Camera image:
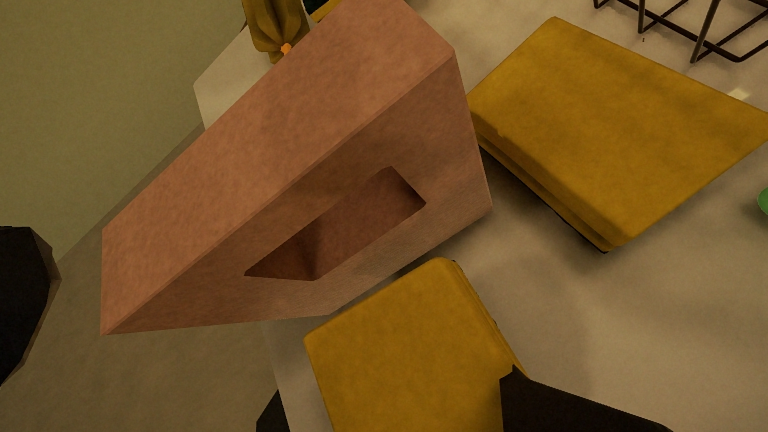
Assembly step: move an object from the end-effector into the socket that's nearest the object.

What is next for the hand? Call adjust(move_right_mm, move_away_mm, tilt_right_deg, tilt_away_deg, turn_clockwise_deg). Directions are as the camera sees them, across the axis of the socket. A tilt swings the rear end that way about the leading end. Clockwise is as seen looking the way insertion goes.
adjust(-5.3, -23.2, 0, -4, 0)
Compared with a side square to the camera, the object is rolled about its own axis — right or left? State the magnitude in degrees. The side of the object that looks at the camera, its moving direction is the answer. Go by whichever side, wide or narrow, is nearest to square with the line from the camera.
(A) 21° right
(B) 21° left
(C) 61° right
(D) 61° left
B
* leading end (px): [384, 294]
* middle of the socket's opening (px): [343, 236]
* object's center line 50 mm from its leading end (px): [446, 422]
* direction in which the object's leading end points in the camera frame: [-0.44, -0.81, 0.38]
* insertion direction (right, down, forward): [-0.43, -0.79, 0.44]
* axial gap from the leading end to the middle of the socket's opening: 22.1 mm
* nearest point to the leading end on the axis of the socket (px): [366, 287]
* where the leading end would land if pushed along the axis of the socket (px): [364, 250]
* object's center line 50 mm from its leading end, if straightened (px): [447, 424]
